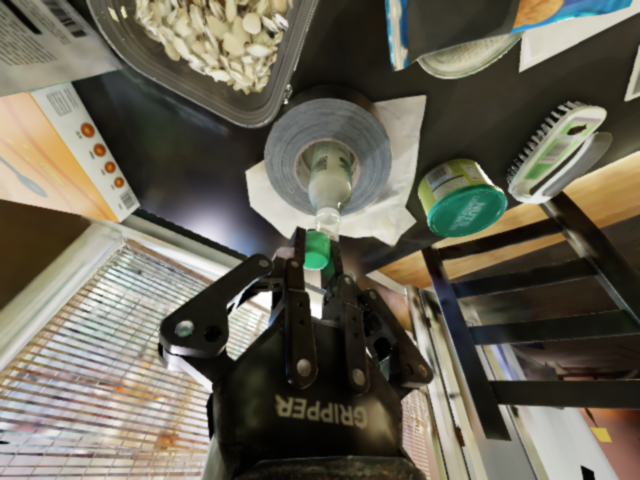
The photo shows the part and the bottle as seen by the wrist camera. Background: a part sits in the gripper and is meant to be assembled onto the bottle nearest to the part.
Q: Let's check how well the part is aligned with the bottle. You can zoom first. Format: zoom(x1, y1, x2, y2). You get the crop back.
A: zoom(270, 210, 370, 310)
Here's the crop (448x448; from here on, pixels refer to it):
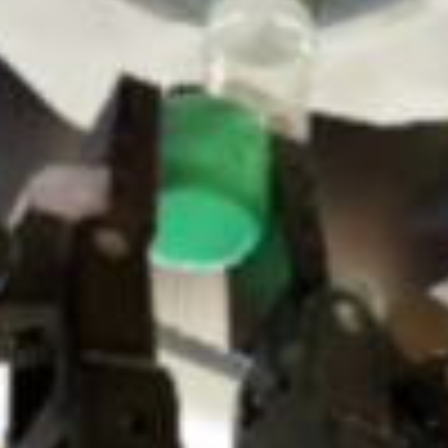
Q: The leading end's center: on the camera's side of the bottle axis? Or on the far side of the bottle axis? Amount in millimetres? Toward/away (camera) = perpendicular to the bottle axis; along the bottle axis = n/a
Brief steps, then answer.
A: Leading end at (200, 137), bottle at (253, 137)
Gap along the axis ≈ 4.5 mm
Pushed straight on, it lands at (202, 119)
Its miss has a component of 13.8 px towards the camera
Scale that way ≈ 3.4 px/mm
Offset = 13.8 / 3.4 = 4.1 mm
Answer: camera's side, 4.1 mm
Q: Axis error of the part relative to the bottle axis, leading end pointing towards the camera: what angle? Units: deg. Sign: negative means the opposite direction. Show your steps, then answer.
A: Leading end at (200, 137)
20 mm back along its center line: (190, 227)
If it were straight, that would be at (190, 227)
The difference has a component of 0.1 px towards the camera
At about 3.27 px/mm, that's 0.1 / 3.27 = 0.0 mm
Its back end leans asin(0.0 / 20) = 0° that way
Answer: 0
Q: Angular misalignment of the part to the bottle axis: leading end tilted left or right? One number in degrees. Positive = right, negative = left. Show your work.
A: Leading end at (200, 137)
20 mm back along its center line: (190, 227)
If it were straight, that would be at (190, 227)
The difference has a component of 0.2 px left
At about 5.86 px/mm, that's 0.2 / 5.86 = 0.0 mm
Its back end leans asin(0.0 / 20) = 0° that way
Answer: 0
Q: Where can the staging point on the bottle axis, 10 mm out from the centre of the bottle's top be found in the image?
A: (250, 179)
